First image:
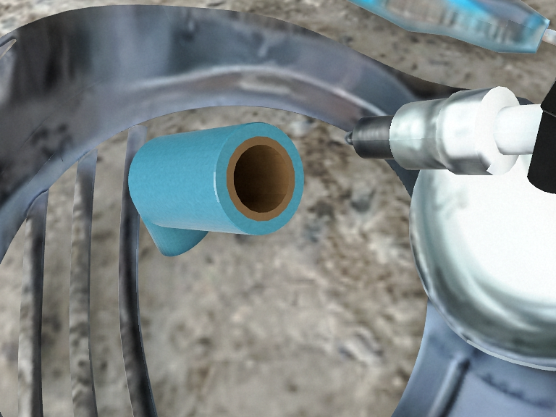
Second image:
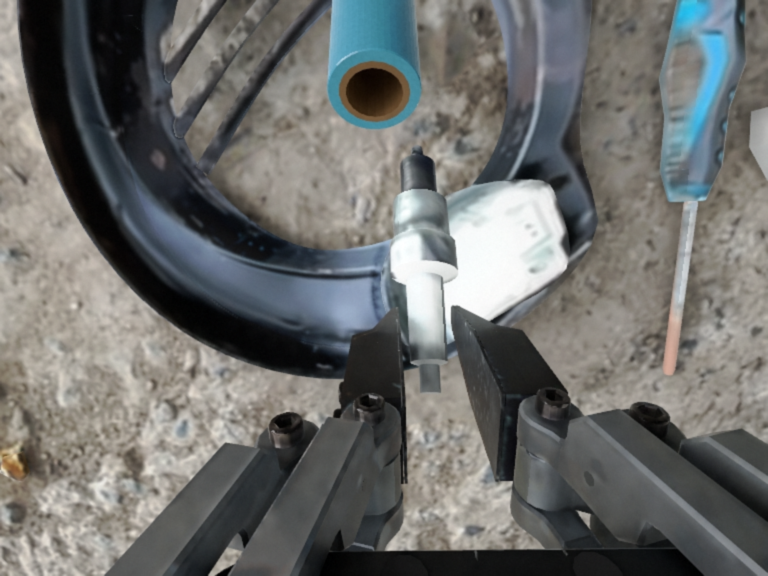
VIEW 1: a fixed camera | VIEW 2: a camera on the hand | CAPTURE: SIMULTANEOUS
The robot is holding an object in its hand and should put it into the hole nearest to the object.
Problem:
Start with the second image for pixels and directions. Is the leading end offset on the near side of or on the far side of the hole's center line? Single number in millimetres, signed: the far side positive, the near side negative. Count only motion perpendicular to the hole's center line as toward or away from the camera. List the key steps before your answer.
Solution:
The second image: leading end at (416, 148), hole at (374, 93)
The first image: leading end at (348, 138), hole at (262, 178)
Let g be the gap along the axis, d the offset away from the second image's camera, and s the offset to the right in the second image
s ≈ 15.3 mm
In the second image it looks 17.9 mm out along the axis: 0.65 g + 0.76 d - 0.05 s = 17.9
In the first image it looks -11.4 mm across the axis (down is positive): 0.71 d - 0.7 s = -11.4
Solving: g = 29.9 mm, d = -1.0 mm
Answer: -1.0

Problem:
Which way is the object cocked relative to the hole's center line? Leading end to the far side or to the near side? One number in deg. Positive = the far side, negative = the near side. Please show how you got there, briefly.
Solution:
Leading end at (416, 148)
50 mm back along its center line: (424, 275)
If it were straight, that would be at (424, 272)
The difference has a component of 3.0 px to the far side
At about 1.37 px/mm, that's 3.0 / 1.37 = 2.2 mm
Its tail end leans asin(2.2 / 50) = 3° that way, so its leading end points to the near side
Answer: -3

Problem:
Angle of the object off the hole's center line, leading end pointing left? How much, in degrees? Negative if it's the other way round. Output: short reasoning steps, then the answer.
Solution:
Leading end at (416, 148)
50 mm back along its center line: (424, 275)
If it were straight, that would be at (424, 272)
The difference has a component of 0.4 px right
At about 3.18 px/mm, that's 0.4 / 3.18 = 0.1 mm
Its tail end leans asin(0.1 / 50) = 0° that way
Answer: 0

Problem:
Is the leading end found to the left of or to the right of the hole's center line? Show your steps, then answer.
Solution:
Leading end at (416, 148), hole at (374, 93)
Gap along the axis ≈ 30.0 mm
Pushed straight in, it lands at (413, 89)
Its miss has a component of 38.7 px right
Scale that way ≈ 2.53 px/mm
Offset = 38.7 / 2.53 = 15.3 mm
Answer: Right
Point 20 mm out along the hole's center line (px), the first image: (302, 177)
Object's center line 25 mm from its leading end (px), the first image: (416, 134)
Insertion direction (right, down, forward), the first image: [-0.63, -0.02, 0.78]
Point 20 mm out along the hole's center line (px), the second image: (374, 132)
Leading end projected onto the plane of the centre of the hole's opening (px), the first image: (285, 144)
